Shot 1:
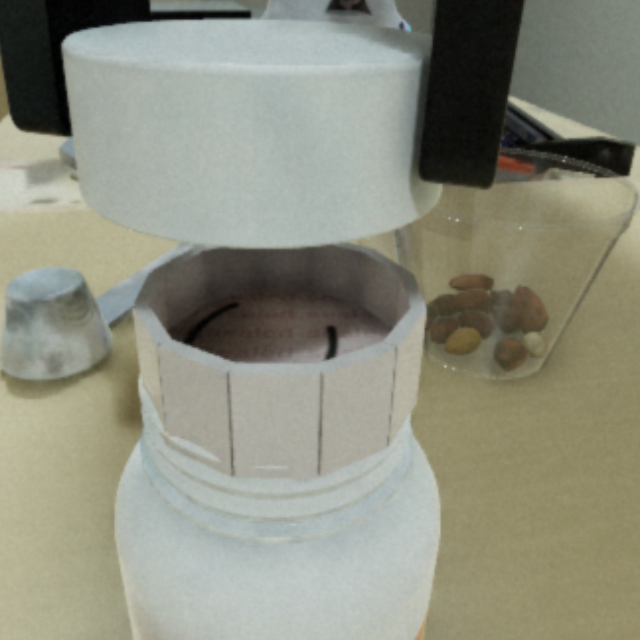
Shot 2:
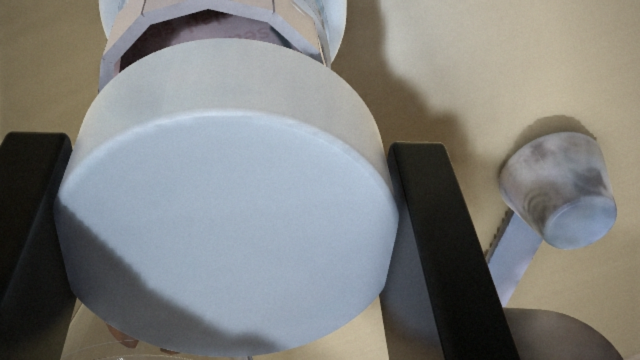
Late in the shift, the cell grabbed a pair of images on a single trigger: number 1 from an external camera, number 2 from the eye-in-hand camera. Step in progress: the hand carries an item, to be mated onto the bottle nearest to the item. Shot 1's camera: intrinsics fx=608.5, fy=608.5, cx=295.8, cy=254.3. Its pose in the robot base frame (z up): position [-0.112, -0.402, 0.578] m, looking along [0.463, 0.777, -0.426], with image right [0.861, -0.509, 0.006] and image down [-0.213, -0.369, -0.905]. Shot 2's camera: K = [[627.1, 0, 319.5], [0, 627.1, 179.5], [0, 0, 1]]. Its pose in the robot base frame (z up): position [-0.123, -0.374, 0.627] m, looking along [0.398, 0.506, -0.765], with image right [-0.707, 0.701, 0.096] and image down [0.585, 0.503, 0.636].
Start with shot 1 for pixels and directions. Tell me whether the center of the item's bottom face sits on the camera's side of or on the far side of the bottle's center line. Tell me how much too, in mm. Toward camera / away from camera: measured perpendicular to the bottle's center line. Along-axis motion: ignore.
far side, 3 mm
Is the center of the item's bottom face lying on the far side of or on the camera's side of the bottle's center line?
far side
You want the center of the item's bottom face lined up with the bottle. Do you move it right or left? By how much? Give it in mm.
right, 2 mm
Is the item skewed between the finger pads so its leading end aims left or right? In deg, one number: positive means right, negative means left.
0
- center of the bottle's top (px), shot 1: [281, 289]
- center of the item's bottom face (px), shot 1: [263, 175]
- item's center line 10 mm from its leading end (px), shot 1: [263, 96]
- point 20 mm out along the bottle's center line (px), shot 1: [280, 141]
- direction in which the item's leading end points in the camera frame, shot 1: [-0.02, 0.90, 0.43]
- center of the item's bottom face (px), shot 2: [234, 174]
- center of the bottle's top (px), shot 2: [217, 108]
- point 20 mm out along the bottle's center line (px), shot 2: [212, 187]
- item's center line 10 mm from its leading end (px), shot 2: [232, 220]
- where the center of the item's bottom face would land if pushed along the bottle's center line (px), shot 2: [235, 117]
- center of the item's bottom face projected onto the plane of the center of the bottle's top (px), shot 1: [265, 280]
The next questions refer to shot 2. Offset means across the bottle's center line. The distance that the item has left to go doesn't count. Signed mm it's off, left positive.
-3 mm
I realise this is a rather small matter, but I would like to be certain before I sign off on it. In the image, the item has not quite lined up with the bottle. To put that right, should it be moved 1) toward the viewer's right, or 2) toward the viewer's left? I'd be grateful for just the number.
2
